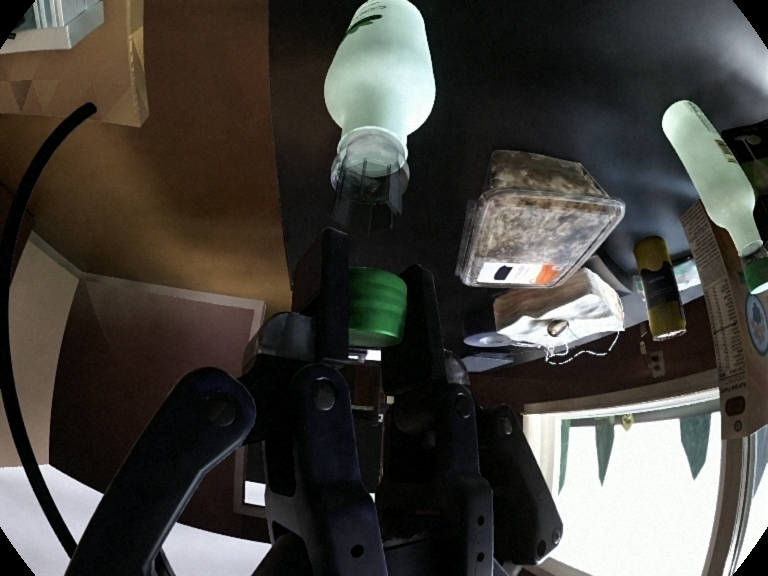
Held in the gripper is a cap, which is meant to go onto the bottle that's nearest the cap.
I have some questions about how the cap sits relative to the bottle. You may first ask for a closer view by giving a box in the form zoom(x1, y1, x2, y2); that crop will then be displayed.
zoom(250, 140, 490, 380)
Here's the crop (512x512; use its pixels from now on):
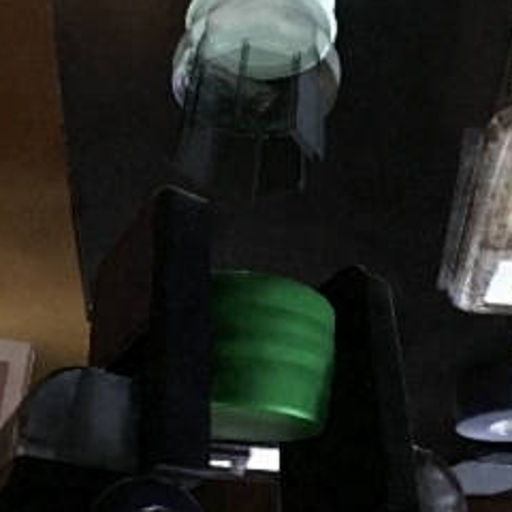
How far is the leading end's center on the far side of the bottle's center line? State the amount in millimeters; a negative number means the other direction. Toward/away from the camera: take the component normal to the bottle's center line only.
11
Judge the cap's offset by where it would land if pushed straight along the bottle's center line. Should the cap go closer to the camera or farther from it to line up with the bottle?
Closer
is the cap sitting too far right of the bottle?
yes
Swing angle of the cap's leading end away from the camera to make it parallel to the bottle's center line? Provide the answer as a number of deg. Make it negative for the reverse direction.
2.3
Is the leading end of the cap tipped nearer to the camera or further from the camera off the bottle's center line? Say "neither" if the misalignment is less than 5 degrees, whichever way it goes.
neither
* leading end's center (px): (245, 305)
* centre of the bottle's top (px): (246, 161)
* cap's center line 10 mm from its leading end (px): (238, 372)
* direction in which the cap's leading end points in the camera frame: [0.08, -0.93, 0.35]
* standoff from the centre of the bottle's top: 17 mm
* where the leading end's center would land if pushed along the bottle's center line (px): (254, 204)
